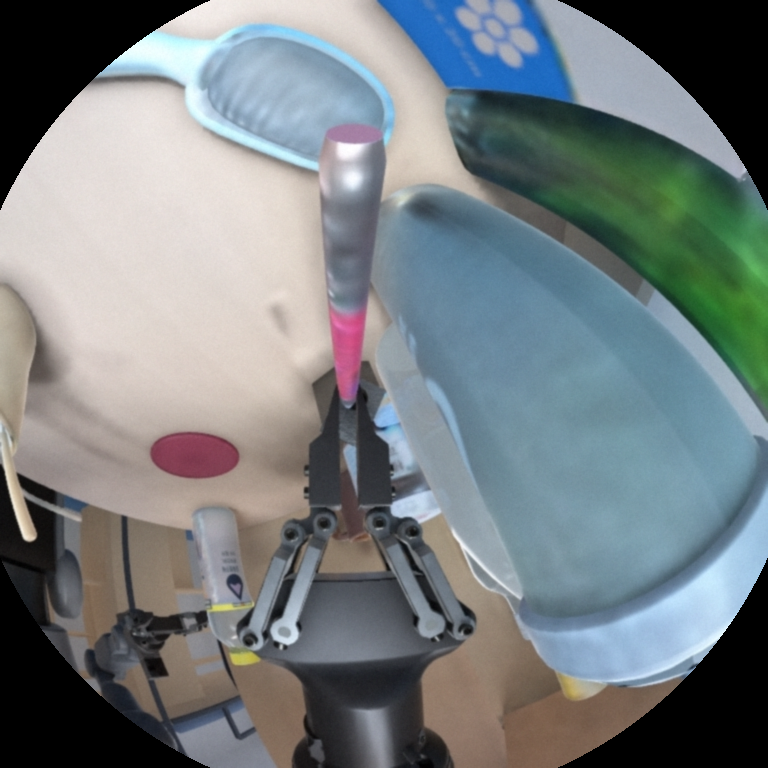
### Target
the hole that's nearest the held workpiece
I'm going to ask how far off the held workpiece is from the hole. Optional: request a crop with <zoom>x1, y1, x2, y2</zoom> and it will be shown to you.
<zoom>300, 330, 400, 430</zoom>
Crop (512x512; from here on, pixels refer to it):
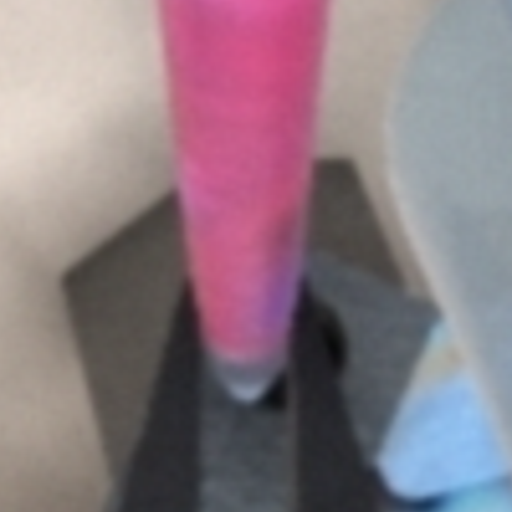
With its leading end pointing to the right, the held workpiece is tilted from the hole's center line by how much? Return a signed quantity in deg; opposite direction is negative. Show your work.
Leading end at (247, 382)
50 mm back along its center line: (245, 246)
If it were straight, that would be at (235, 341)
The difference has a component of 8.9 px to the right
At about 11.82 px/mm, that's 8.9 / 11.82 = 0.8 mm
Its tail end leans asin(0.8 / 50) = 1° that way, so its leading end points to the left
So: -1
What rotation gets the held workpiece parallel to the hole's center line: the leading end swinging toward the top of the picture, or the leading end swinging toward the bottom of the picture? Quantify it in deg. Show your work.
Leading end at (247, 382)
50 mm back along its center line: (245, 246)
If it were straight, that would be at (235, 341)
The difference has a component of 96.7 px toward the top of the picture
At about 11.76 px/mm, that's 96.7 / 11.76 = 8.2 mm
Its tail end leans asin(8.2 / 50) = 9° that way, so its leading end points toward the bottom of the picture
So: Up, 9°
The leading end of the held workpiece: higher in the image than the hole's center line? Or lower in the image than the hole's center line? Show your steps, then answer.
Leading end at (247, 382), hole at (287, 349)
Gap along the axis ≈ 2.2 mm
Pushed straight in, it lands at (247, 383)
Its miss has a component of 34.8 px toward the bottom of the picture
Scale that way ≈ 8.39 px/mm
Offset = 34.8 / 8.39 = 4.1 mm
So: Lower
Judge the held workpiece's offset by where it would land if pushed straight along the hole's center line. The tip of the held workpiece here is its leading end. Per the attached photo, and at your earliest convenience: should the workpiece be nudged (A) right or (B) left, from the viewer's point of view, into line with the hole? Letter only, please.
A
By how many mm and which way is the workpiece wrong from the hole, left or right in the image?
4.7 mm left
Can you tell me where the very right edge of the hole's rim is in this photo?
(348, 349)
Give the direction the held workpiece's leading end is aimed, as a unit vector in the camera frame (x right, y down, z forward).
[-0.11, 0.30, 0.95]
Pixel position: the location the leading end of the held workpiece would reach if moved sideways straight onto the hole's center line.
(287, 347)
